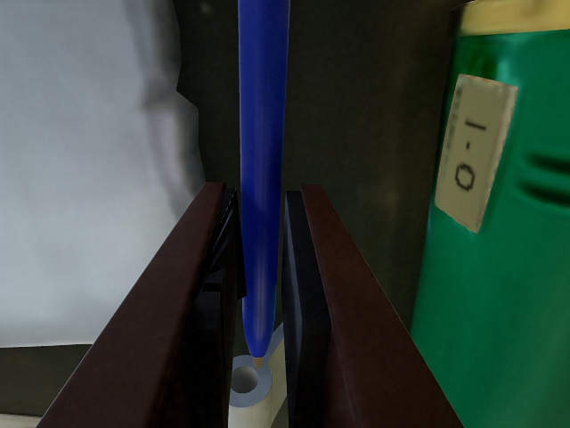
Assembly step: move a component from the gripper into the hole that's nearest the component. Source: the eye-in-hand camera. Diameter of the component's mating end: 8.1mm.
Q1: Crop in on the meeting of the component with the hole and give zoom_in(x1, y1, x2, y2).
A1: zoom_in(180, 308, 300, 428)
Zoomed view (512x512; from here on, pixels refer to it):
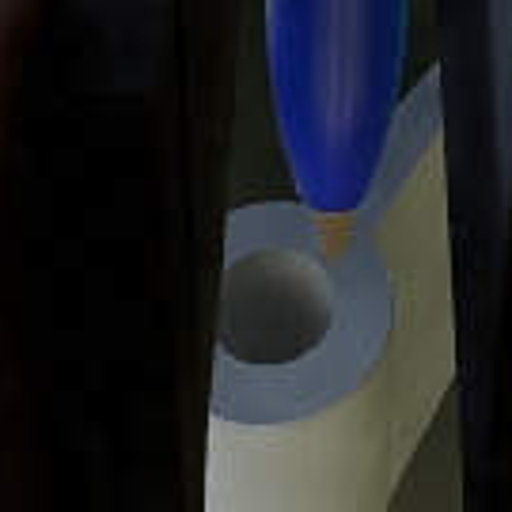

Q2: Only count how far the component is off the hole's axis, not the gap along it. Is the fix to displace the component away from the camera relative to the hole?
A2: Yes

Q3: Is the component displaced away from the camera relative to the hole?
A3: No

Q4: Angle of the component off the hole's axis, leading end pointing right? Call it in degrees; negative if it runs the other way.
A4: -0.5

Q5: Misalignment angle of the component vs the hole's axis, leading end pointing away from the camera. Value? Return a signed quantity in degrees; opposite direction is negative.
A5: 0.3
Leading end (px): (332, 264)
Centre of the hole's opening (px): (272, 304)
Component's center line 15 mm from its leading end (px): (335, 103)
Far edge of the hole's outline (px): (272, 248)
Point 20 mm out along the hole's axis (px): (265, 97)
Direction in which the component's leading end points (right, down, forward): [-0.05, 0.89, 0.46]
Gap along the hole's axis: 6.2 mm
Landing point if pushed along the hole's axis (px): (332, 324)
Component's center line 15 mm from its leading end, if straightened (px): (332, 103)
